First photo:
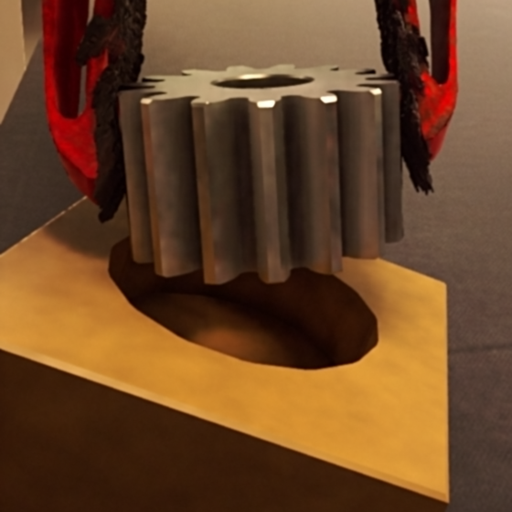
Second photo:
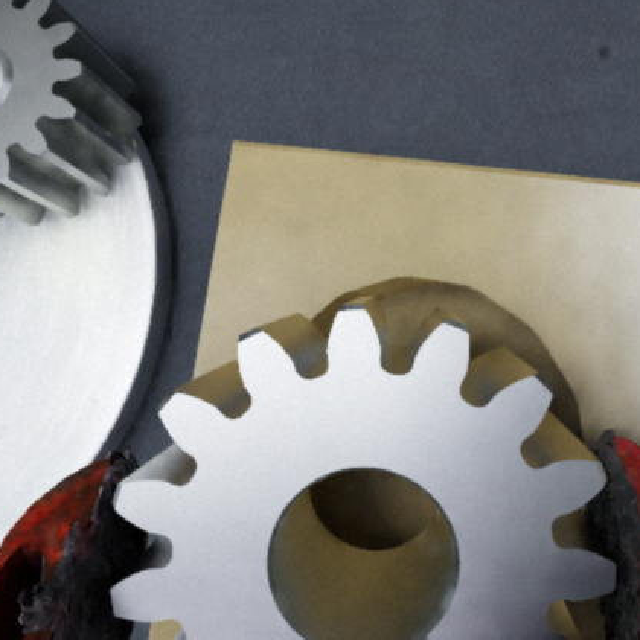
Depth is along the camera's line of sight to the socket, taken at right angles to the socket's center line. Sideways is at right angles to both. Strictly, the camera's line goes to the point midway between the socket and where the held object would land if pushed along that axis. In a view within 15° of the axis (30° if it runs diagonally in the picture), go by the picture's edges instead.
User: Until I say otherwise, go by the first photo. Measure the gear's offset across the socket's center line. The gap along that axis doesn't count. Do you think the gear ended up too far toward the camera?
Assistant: No

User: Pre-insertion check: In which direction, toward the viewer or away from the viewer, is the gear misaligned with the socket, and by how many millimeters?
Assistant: Away from the viewer, 2.2 mm

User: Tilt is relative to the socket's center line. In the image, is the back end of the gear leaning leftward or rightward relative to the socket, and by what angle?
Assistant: Leftward, 22°
